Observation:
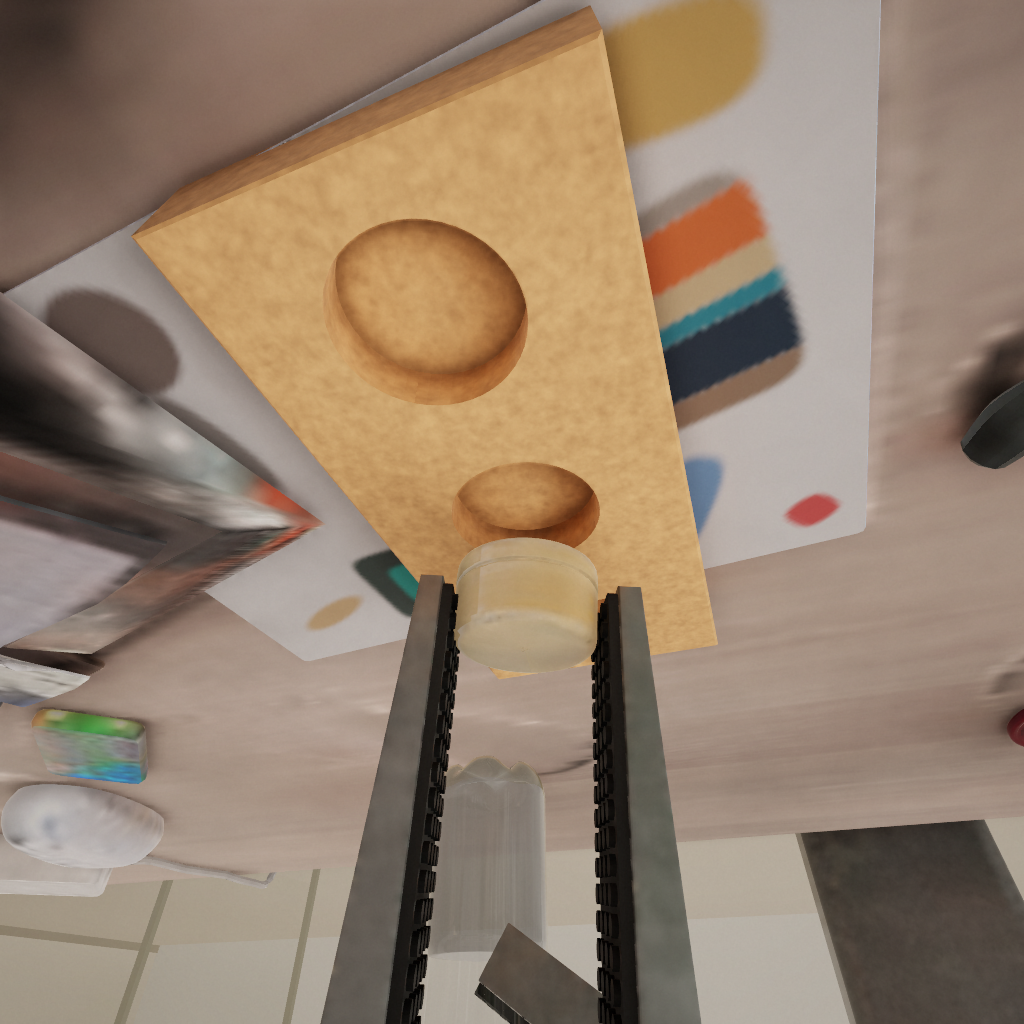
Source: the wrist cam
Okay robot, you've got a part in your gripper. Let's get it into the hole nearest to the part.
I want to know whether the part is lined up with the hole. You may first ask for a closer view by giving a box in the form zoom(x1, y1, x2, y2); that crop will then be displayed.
zoom(350, 420, 700, 770)
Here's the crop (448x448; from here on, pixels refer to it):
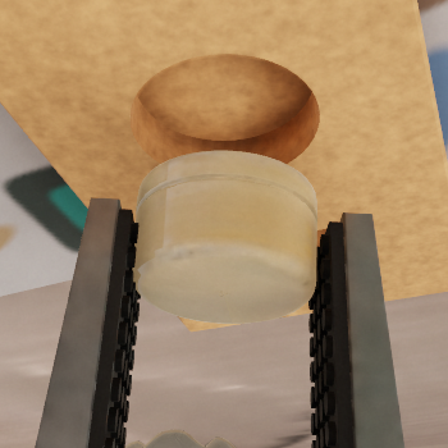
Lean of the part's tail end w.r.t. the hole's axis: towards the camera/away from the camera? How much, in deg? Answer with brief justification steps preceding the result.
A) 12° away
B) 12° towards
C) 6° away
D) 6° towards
If it were straight, the part would be seen about 54° from end-on
It's seen about 60° from end-on
Its tail end leans 60 - 54 = 6° away from the camera, so its leading end points towards the camera
=> C
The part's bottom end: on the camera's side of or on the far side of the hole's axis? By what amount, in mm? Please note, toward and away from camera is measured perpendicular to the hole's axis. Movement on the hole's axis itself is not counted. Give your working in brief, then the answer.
Leading end at (227, 197), hole at (224, 122)
Gap along the axis ≈ 16.9 mm
Pushed straight in, it lands at (225, 122)
Its miss has a component of 0.1 px towards the camera
Scale that way ≈ 3.57 px/mm
Offset = 0.1 / 3.57 = 0.0 mm
=> 0.0 mm
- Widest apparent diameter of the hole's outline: 189 px
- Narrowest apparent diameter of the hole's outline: 125 px
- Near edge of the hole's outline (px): (223, 54)
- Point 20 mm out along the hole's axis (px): (226, 212)
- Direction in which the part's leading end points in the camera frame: [0.05, -0.81, 0.59]
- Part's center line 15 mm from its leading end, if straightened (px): (228, 276)
